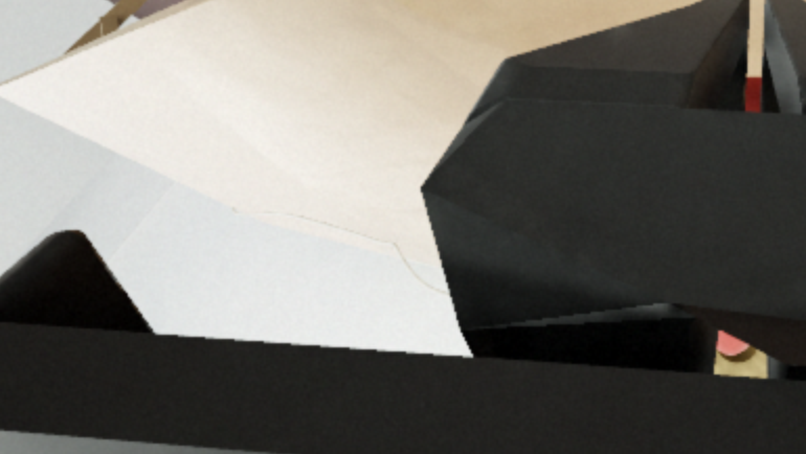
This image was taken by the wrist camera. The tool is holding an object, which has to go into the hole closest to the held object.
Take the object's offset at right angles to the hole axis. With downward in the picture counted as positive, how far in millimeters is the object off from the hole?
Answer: +4.5 mm

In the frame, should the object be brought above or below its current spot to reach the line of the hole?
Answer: Above

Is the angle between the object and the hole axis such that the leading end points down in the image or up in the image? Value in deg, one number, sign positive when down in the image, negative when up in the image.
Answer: +17.3

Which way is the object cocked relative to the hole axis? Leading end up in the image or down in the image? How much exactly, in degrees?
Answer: down, 17.3°

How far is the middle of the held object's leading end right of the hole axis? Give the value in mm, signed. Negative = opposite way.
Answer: -3.1

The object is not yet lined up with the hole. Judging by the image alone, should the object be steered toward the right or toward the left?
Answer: Toward the right

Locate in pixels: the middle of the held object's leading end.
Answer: (730, 336)

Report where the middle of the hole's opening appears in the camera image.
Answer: (736, 336)

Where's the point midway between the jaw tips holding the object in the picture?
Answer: (756, 11)

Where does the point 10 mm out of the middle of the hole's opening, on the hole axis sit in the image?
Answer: (738, 331)

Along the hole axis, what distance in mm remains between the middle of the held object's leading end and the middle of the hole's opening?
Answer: Unclear when looking along the axis: probably 17 to 43 mm. A look from the side would settle it.

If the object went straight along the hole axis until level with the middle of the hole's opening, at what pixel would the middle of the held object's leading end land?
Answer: (727, 351)

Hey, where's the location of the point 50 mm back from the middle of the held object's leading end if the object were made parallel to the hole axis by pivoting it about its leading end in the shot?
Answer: (737, 300)
